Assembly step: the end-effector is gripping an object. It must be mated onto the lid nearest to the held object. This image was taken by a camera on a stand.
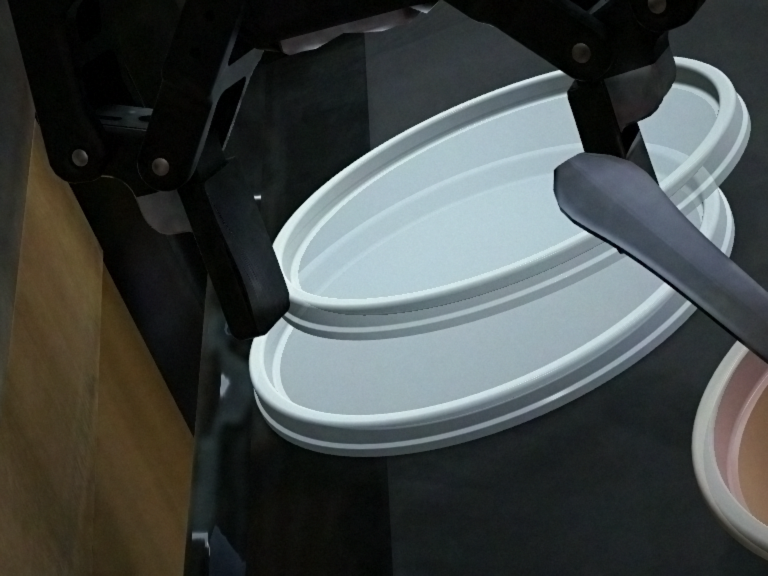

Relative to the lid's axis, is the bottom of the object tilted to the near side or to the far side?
near side

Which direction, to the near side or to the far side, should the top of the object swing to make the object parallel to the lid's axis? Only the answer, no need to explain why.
near side

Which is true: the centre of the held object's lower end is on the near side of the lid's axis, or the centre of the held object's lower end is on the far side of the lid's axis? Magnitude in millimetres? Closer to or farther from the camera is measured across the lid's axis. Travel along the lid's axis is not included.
far side, 11 mm

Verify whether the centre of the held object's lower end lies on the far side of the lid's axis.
yes

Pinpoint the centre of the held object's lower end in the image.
[508, 203]

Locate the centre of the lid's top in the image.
[478, 272]

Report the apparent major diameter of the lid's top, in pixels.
506 px

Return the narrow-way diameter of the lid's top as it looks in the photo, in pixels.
218 px

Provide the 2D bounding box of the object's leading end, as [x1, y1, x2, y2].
[275, 81, 749, 340]

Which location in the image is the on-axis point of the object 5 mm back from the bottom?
[500, 185]

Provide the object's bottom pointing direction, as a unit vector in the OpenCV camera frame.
[0.38, 0.85, 0.37]

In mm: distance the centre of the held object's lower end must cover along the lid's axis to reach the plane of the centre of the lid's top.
8 mm

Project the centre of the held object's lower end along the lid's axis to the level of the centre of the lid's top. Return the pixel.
[520, 232]
